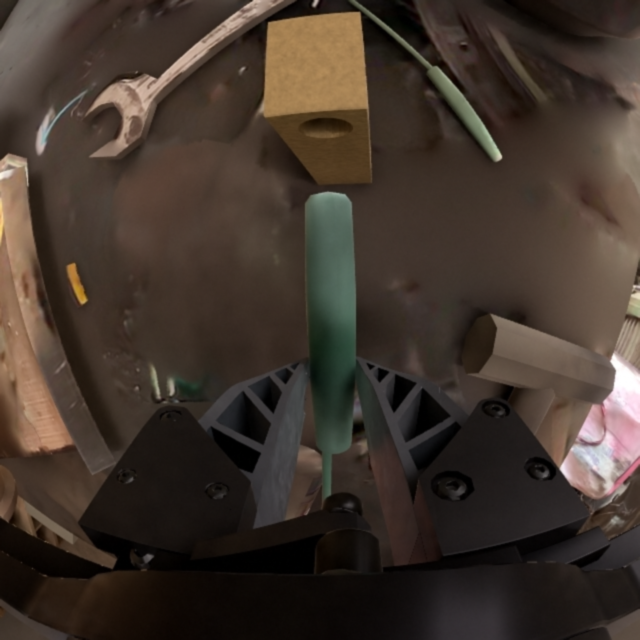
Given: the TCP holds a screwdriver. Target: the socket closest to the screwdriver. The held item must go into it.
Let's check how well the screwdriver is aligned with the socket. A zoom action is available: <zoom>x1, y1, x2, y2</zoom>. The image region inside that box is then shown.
<zoom>200, 70, 570, 440</zoom>
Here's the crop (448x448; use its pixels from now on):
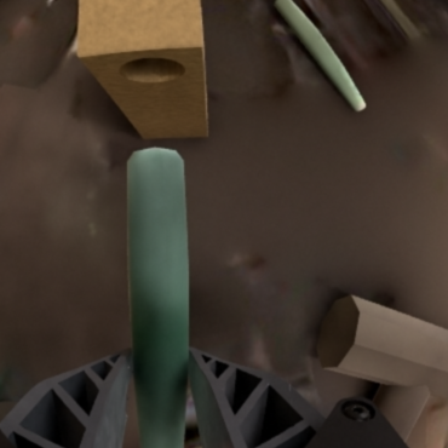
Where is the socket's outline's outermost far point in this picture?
[152, 82]
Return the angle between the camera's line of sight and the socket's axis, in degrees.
67°
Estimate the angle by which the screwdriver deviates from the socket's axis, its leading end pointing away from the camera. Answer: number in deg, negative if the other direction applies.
-9
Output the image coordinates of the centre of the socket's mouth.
[152, 70]
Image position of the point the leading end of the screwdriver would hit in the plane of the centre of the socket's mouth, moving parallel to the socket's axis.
[153, 72]
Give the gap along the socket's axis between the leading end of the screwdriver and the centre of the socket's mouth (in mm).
20.6 mm
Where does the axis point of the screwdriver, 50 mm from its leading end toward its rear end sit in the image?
[159, 334]
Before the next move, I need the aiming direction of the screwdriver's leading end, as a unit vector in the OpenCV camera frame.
[-0.03, -0.94, -0.33]
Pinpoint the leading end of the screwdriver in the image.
[154, 147]
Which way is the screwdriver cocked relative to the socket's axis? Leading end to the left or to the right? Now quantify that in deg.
Left, 1°
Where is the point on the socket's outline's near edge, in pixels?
[151, 57]
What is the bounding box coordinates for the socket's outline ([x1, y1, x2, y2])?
[118, 57, 185, 82]
